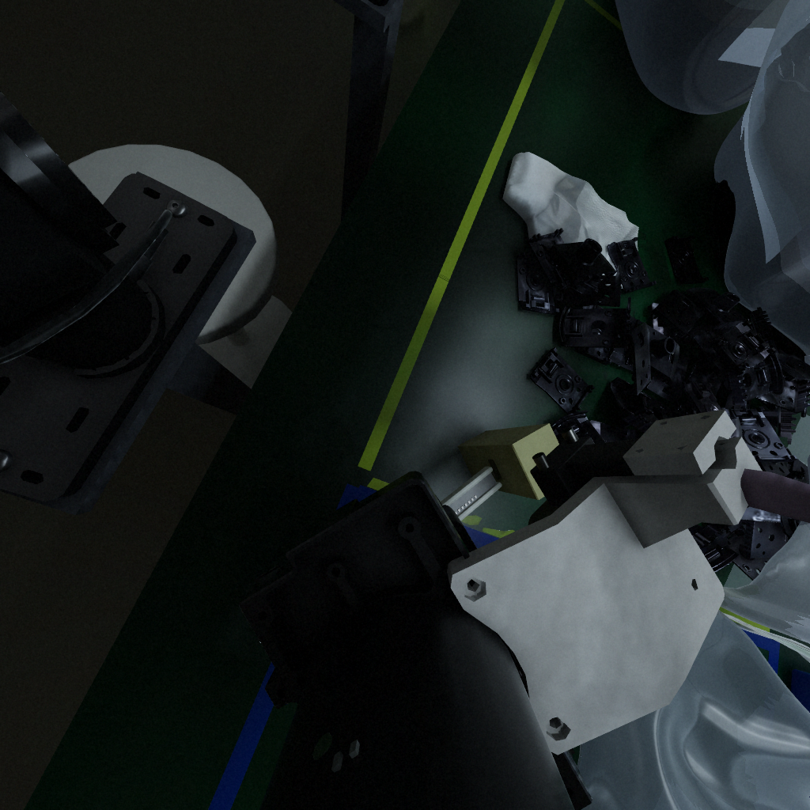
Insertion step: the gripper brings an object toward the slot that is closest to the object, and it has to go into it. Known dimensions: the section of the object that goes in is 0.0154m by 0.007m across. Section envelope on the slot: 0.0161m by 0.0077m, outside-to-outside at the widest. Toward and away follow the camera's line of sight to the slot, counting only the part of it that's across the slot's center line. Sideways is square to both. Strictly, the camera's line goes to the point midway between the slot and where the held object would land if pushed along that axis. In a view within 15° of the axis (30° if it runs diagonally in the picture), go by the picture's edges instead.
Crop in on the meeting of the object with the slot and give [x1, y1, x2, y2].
[430, 440, 530, 540]
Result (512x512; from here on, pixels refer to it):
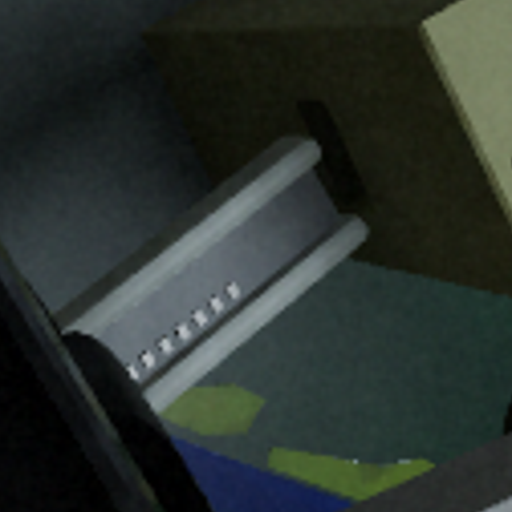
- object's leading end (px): (329, 182)
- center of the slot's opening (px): (334, 155)
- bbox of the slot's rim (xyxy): [293, 98, 378, 214]
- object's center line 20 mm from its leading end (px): (218, 272)
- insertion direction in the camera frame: [0.87, -0.40, 0.29]
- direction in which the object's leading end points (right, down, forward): [0.80, -0.47, 0.38]
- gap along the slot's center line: 3.0 mm
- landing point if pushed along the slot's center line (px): (348, 171)
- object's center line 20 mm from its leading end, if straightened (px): (202, 257)

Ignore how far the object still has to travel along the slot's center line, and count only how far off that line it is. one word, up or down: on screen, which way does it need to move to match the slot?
up

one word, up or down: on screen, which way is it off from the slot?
down

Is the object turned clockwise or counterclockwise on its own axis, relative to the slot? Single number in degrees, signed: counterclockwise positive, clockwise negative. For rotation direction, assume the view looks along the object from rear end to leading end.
0.7

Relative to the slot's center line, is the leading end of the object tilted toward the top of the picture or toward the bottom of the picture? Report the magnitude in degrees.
7.1° up

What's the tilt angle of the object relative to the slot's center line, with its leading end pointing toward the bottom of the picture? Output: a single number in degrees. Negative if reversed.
-7.1

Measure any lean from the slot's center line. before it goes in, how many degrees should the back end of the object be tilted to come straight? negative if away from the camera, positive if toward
-3.8°

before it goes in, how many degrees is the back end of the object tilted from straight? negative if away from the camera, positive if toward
+3.8°

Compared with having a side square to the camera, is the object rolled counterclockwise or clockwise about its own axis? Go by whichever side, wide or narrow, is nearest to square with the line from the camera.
clockwise
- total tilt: 8.1°
